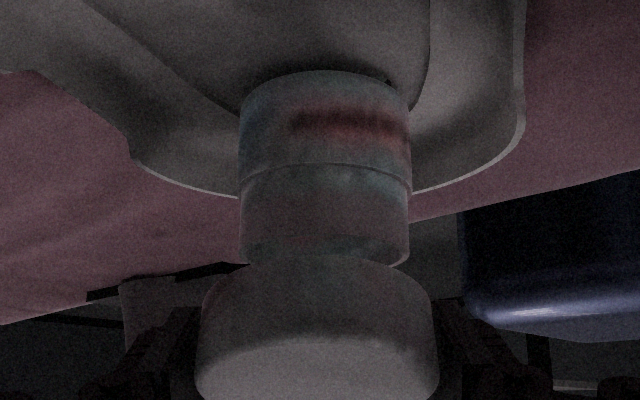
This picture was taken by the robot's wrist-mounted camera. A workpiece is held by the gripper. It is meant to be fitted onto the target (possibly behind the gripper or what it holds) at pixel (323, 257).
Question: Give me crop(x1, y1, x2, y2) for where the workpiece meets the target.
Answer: crop(90, 20, 470, 400)
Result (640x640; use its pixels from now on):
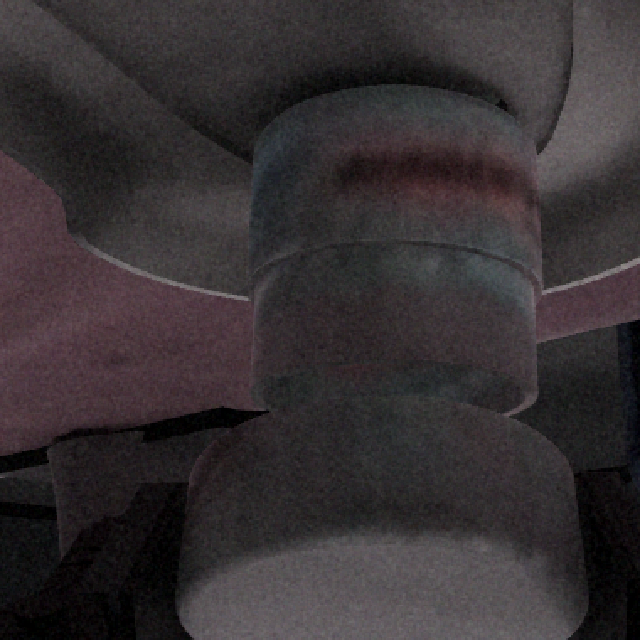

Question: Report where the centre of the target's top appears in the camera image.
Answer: (393, 400)

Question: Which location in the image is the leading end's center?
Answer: (381, 495)

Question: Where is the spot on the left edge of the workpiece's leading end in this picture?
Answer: (190, 496)

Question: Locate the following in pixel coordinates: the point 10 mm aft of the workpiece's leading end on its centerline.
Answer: (382, 560)

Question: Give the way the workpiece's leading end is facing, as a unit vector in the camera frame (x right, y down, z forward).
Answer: [-0.01, -0.80, 0.60]

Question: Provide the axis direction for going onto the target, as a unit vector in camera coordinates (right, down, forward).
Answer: [0.01, -0.95, 0.32]

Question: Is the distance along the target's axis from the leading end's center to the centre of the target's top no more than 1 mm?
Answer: no

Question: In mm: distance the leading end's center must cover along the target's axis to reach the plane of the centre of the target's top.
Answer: 16.2 mm

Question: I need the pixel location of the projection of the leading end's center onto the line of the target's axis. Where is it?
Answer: (393, 503)

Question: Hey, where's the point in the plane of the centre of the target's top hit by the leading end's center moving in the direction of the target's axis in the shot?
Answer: (382, 387)

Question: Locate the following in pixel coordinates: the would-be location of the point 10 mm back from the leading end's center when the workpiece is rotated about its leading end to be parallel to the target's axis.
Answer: (381, 565)

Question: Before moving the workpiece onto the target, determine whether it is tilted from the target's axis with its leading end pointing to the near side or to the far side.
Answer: far side

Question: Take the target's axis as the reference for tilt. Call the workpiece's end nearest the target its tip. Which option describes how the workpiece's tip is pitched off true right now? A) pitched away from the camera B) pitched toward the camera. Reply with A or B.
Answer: A

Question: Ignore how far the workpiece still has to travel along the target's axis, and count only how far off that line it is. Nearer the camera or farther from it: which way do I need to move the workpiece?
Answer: Farther from it.

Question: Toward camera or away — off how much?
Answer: 8.3 mm toward the camera.

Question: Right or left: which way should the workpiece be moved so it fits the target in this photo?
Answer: right

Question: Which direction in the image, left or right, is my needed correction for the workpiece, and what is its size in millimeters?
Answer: Right, 1.7 mm

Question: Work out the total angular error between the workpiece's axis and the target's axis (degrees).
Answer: 18
